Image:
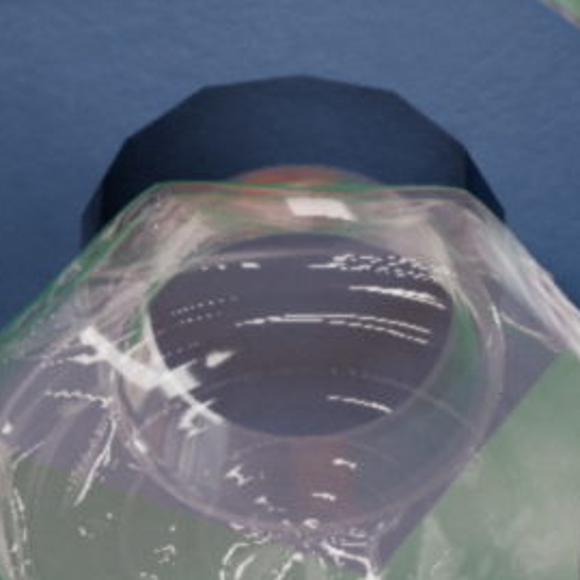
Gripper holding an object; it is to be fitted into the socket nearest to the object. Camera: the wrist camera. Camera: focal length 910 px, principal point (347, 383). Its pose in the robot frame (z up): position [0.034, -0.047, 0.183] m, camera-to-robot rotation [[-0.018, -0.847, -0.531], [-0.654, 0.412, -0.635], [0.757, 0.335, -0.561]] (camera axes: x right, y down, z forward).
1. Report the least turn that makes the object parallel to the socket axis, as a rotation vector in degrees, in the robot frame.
[3, 0, 1]

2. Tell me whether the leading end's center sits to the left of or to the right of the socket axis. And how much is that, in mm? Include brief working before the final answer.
Leading end at (302, 317), socket at (297, 290)
Gap along the axis ≈ 7.1 mm
Pushed straight in, it lands at (298, 290)
Its miss has a component of 1.7 px to the right
Scale that way ≈ 7.32 px/mm
Offset = 1.7 / 7.32 = 0.2 mm
Answer: 0.2 mm right

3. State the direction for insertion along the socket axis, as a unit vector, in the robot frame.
[0.06, -0.68, -0.73]

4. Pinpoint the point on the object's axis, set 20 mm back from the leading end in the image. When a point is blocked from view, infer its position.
(304, 407)

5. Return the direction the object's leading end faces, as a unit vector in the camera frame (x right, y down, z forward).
[-0.05, -0.57, 0.82]
